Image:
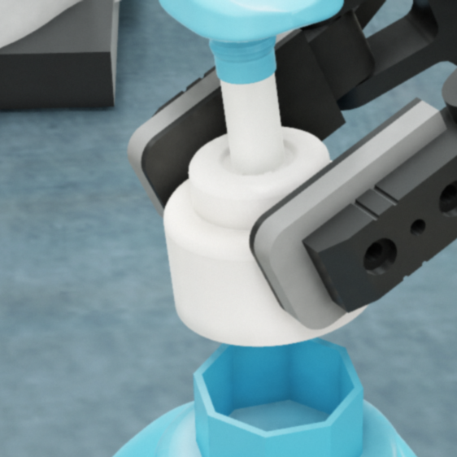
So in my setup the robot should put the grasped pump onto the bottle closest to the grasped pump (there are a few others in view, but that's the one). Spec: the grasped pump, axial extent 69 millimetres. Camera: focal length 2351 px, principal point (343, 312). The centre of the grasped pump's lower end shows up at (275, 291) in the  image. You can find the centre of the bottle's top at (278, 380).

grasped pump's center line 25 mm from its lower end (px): (259, 166)
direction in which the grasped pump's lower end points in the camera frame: [0.10, 0.84, 0.53]
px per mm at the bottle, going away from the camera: 3.7
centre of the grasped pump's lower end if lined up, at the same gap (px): (277, 322)
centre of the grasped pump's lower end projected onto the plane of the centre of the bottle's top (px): (276, 348)

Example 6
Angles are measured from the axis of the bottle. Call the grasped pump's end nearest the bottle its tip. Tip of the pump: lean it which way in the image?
Left

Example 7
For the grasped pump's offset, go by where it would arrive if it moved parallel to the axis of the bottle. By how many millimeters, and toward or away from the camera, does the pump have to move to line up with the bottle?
9 mm toward the camera.

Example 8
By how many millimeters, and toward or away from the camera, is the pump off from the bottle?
9 mm away from the camera.

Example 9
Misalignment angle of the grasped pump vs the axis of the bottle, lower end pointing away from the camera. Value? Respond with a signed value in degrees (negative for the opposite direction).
-7

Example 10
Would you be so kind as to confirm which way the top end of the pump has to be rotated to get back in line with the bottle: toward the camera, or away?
Toward
